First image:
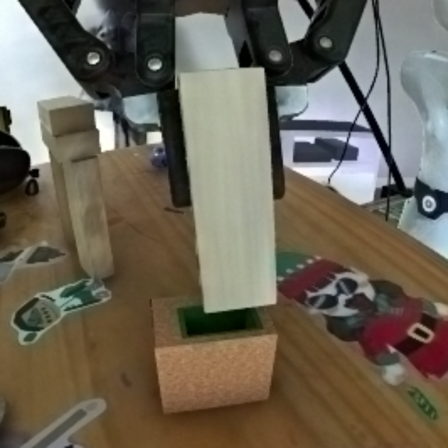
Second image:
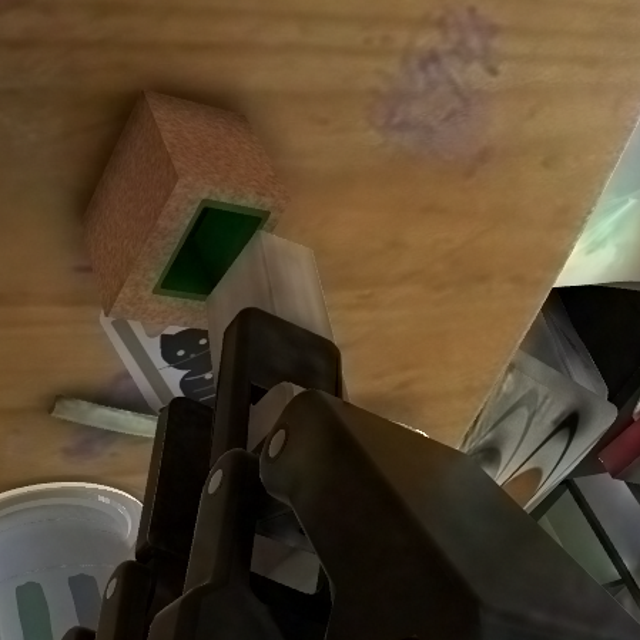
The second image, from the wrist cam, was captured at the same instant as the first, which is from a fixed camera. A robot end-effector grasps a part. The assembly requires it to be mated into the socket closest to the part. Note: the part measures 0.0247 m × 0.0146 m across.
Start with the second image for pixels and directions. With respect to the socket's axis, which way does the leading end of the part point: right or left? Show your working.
Leading end at [257, 275]
50 mm back along its center line: [288, 454]
If it were straight, that would be at [337, 450]
The difference has a component of 46.1 px left
At about 5.27 px/mm, that's 46.1 / 5.27 = 8.7 mm
Its tail end leans asin(8.7 / 50) = 10° that way, so its leading end points right
So: Right
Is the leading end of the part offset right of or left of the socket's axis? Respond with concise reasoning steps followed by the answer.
Leading end at [257, 275], socket at [210, 253]
Gap along the axis ≈ 12.1 mm
Pushed straight in, it lands at [241, 240]
Its miss has a component of 33.8 px right
Scale that way ≈ 4.23 px/mm
Offset = 33.8 / 4.23 = 8.0 mm
So: Right
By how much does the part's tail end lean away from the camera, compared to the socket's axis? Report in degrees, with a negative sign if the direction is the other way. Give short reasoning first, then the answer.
If it were straight, the part would be seen about 48° from end-on
It's seen about 44° from end-on
Its tail end leans 48 - 44 = 4° closer to the camera, so its leading end points farther from the camera
So: -4
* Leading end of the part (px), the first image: [237, 300]
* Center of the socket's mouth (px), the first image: [219, 318]
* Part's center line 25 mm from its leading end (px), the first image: [232, 230]
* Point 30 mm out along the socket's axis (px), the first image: [219, 247]
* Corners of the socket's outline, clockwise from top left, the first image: [182, 309], [247, 302], [257, 327], [187, 336]
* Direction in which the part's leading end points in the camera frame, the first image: [0.10, 0.89, 0.45]
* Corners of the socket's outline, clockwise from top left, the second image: [203, 206], [263, 217], [216, 296], [158, 288]
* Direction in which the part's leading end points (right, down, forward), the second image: [-0.08, -0.60, 0.79]
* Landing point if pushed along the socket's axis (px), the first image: [236, 326]
